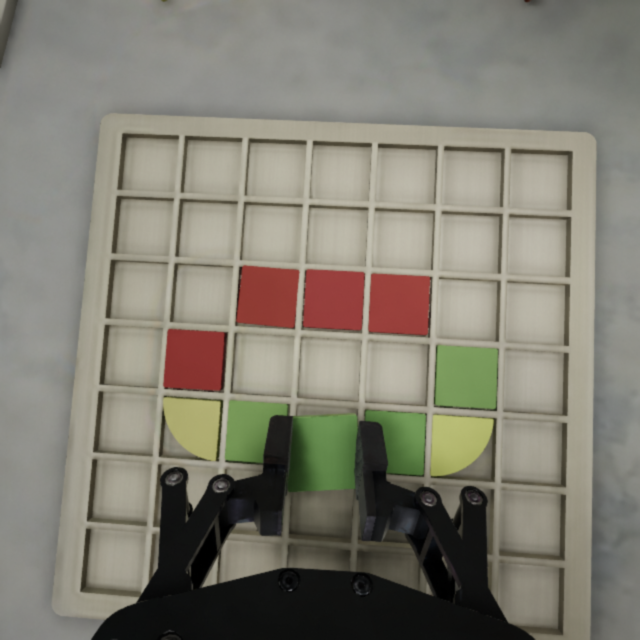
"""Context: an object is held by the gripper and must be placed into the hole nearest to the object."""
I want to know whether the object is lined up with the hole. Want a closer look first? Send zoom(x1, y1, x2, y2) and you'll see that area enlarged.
zoom(270, 370, 410, 510)
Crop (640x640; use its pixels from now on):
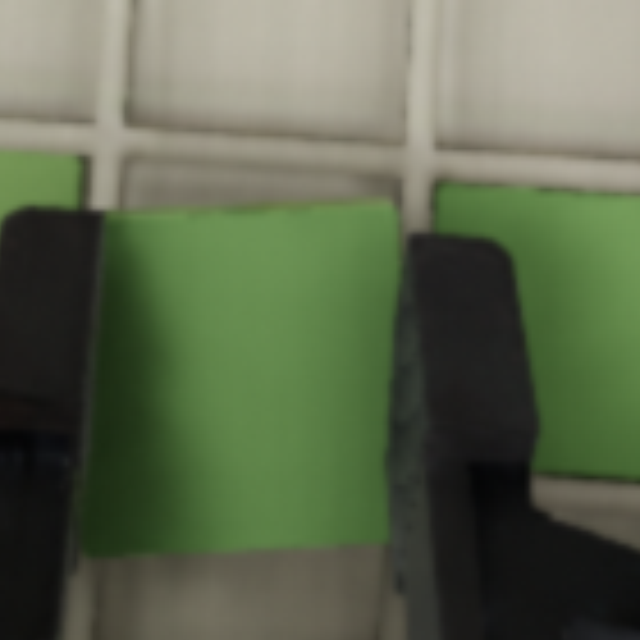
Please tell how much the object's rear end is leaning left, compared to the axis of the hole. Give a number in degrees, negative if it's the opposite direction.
-4
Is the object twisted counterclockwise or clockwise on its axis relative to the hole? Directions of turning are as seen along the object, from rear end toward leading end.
Counterclockwise
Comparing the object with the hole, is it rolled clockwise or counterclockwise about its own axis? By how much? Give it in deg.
Counterclockwise, 6°
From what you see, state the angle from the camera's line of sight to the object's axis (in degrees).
14°
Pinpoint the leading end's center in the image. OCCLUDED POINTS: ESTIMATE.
(239, 368)
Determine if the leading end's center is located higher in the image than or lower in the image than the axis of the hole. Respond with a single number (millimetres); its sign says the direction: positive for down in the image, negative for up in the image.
-1.5
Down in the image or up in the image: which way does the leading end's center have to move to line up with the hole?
Down
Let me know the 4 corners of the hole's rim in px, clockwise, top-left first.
(121, 157), (404, 176), (389, 467), (102, 446)
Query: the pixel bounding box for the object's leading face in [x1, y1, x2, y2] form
[72, 196, 408, 542]
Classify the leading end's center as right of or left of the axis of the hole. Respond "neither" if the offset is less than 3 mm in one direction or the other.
neither
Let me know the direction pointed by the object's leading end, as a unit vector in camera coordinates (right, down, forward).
[-0.03, 0.07, 1.00]
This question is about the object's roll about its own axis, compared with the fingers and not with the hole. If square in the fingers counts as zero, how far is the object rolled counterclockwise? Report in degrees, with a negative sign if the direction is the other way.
6
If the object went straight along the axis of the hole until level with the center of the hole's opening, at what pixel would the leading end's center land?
(247, 294)
